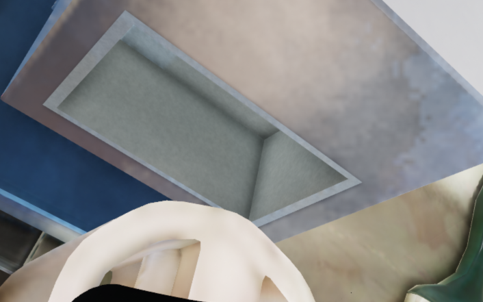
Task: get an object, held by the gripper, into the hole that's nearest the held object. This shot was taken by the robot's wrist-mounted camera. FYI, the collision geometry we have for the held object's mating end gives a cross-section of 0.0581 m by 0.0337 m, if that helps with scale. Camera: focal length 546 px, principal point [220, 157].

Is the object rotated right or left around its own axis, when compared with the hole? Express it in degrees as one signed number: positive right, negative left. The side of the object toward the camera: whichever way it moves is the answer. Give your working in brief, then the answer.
Across its leading end, its midline runs from [156, 216] to [226, 253]
Matched to the hole, that would run from [155, 216] to [227, 253]
So it's rolled about 0°
Final answer: 0
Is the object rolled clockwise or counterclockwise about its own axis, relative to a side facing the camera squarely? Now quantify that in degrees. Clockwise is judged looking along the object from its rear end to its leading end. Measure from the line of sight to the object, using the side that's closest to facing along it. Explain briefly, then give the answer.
Across its leading end, its midline runs from [156, 216] to [226, 253]
Square to the camera, that would run from [149, 223] to [235, 246]
So it's rolled about 29° clockwise
Final answer: Clockwise, 29°
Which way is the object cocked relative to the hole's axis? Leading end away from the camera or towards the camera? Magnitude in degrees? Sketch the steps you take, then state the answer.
Leading end at [192, 235]
10 mm back along its center line: [180, 280]
If it were straight, that would be at [181, 278]
The difference has a component of 1.6 px away from the camera
At about 2.0 px/mm, that's 1.6 / 2.0 = 0.8 mm
Its rear end leans asin(0.8 / 10) = 5° that way, so its leading end points towards the camera
Final answer: Towards, 5°
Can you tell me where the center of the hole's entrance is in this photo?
[201, 143]
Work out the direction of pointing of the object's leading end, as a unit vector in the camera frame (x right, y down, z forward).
[0.22, -0.83, 0.52]
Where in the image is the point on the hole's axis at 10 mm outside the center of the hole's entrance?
[192, 177]
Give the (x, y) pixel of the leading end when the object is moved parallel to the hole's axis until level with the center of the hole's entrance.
[215, 146]
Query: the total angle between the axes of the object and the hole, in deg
5°
